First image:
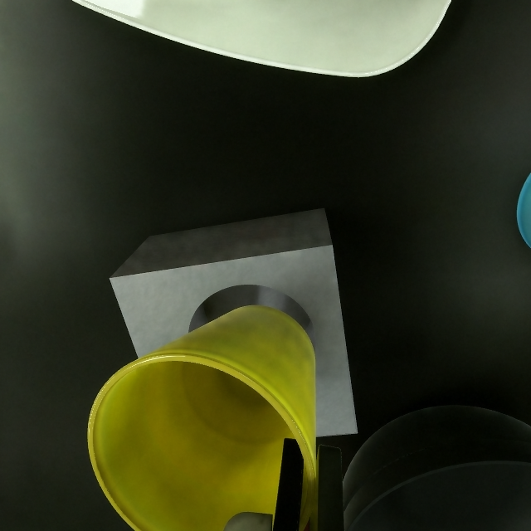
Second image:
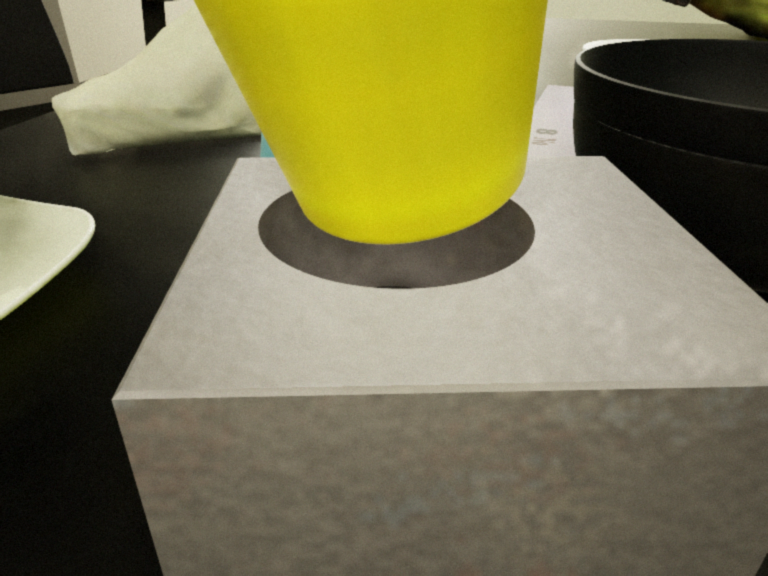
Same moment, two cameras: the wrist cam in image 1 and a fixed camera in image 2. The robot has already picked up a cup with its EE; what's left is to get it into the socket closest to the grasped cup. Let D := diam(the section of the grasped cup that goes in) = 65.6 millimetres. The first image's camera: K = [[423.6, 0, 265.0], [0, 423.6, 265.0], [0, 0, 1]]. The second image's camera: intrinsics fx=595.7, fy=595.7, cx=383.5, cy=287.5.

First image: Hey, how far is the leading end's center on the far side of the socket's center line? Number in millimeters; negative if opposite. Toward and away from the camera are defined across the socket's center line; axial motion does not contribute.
1.9
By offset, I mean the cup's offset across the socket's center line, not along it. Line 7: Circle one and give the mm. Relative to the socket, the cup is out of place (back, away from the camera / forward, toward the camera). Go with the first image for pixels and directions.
Back, away from the camera, 1.9 mm
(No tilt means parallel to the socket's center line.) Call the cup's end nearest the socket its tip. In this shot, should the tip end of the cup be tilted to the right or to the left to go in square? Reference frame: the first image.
It should be tilted to the left.
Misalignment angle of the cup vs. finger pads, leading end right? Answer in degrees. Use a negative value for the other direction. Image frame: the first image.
8
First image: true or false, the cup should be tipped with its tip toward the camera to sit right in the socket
true
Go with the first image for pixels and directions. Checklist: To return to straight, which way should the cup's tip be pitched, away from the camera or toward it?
The tip should be pitched 8° toward the camera.
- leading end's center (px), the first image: [261, 355]
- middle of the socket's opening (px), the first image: [251, 341]
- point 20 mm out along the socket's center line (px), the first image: [247, 365]
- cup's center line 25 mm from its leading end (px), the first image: [246, 380]
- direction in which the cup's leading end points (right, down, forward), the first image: [0.25, -0.23, 0.94]
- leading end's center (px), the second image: [410, 179]
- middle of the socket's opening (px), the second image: [396, 218]
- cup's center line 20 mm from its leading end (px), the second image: [397, 101]
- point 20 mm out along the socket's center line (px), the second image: [397, 137]
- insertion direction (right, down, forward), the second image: [-0.01, 0.86, 0.51]
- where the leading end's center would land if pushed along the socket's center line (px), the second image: [409, 210]
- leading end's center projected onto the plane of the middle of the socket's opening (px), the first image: [262, 346]
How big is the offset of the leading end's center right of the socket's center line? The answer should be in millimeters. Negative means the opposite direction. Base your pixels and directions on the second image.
3.3
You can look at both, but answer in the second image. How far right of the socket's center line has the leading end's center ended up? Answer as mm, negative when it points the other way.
3.3
